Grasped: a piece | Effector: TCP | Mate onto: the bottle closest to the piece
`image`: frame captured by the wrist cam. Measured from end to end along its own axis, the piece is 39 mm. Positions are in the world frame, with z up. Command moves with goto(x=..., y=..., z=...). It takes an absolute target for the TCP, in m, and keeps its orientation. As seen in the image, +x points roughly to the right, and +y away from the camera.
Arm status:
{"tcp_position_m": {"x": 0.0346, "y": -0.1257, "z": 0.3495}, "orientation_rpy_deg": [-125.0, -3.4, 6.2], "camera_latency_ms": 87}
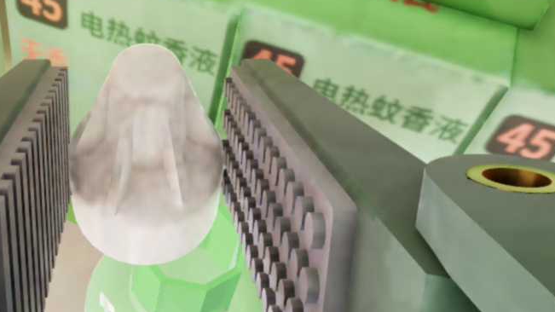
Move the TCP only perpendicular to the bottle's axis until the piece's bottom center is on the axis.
goto(x=0.0444, y=-0.1307, z=0.3495)

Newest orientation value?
[-125.0, -3.4, 6.2]

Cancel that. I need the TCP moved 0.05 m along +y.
goto(x=0.0346, y=-0.0757, z=0.3495)
